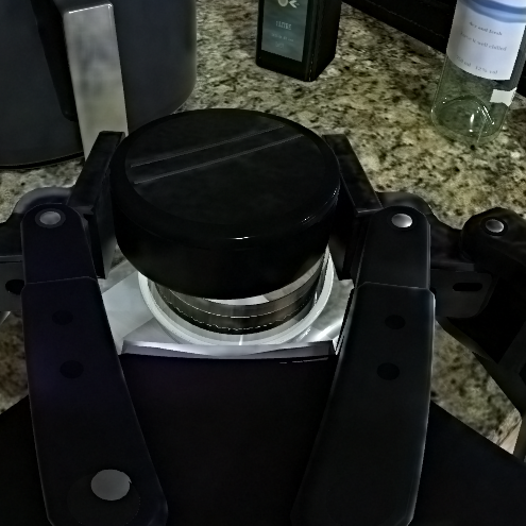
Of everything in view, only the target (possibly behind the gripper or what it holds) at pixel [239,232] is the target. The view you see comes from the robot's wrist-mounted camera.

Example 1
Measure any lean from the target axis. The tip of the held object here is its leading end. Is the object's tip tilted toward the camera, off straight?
Yes.
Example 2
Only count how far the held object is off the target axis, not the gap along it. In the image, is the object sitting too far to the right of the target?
No
